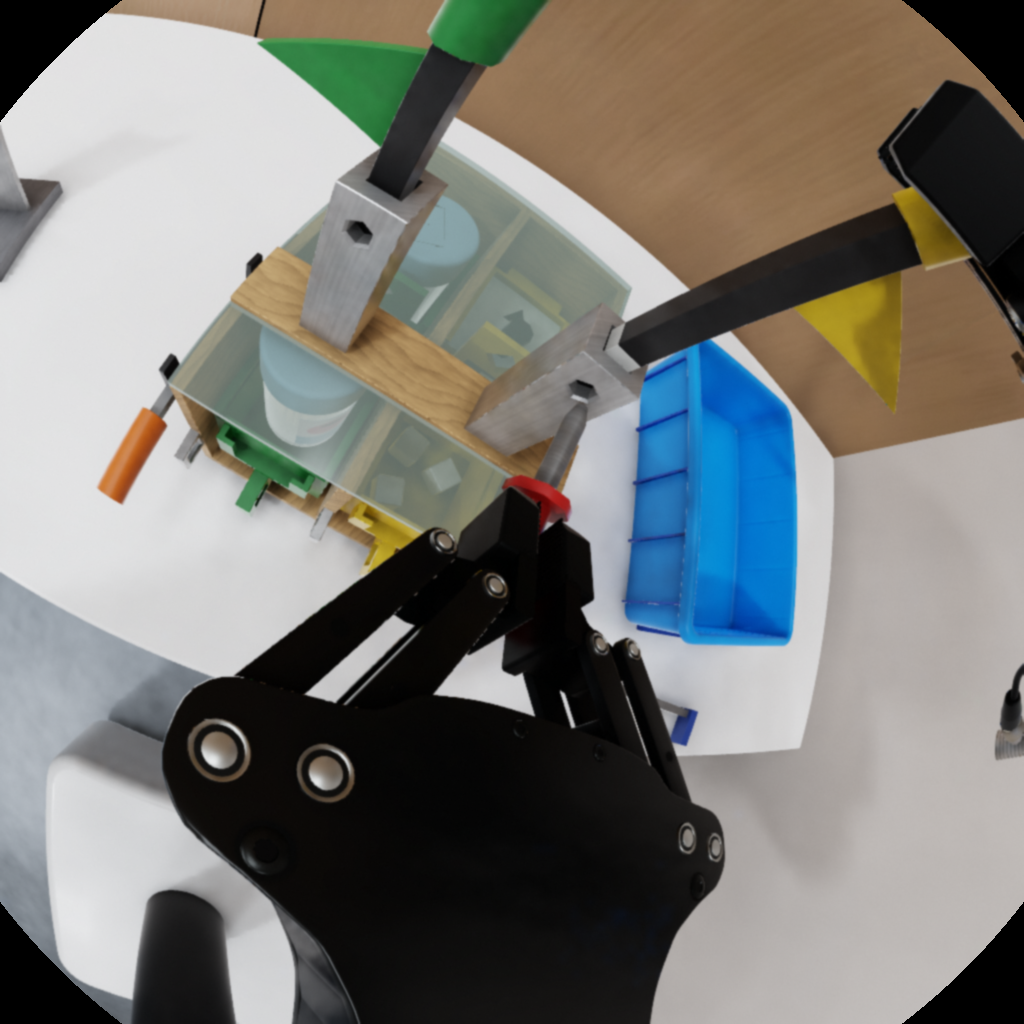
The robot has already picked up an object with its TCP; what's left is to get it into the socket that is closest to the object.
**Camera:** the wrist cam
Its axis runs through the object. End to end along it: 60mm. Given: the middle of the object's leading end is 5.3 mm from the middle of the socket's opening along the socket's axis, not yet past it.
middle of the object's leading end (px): (582, 406)
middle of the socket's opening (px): (582, 391)
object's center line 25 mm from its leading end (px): (543, 487)
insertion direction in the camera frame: [0.36, -0.87, 0.33]
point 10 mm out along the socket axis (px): (571, 420)
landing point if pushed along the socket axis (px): (587, 391)
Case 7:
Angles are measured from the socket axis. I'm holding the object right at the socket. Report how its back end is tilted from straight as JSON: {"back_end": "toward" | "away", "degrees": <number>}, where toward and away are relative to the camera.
{"back_end": "away", "degrees": 2}
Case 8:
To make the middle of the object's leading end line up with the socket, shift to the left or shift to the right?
left
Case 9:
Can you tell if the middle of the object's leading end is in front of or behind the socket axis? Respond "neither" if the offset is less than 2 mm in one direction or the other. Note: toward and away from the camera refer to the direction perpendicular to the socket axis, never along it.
neither
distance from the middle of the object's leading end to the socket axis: 2 mm
